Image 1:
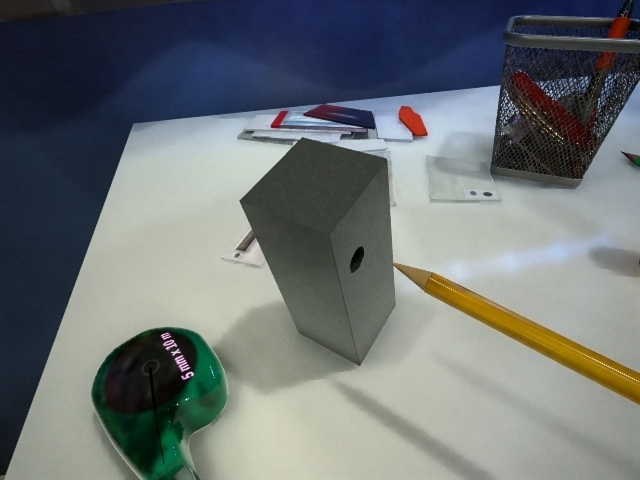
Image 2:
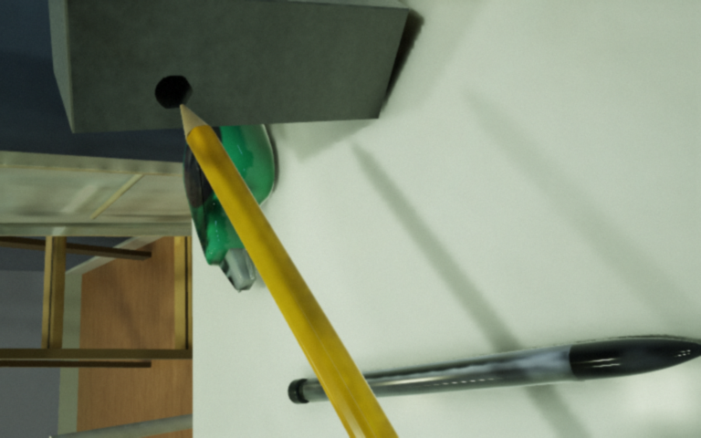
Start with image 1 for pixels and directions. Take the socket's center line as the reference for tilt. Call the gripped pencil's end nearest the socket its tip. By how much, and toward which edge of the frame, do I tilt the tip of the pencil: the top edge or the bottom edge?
6° toward the bottom edge

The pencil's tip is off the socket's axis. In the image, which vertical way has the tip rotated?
Up

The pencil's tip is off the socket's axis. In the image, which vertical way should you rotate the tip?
Down

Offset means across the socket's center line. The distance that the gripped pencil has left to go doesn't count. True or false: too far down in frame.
False
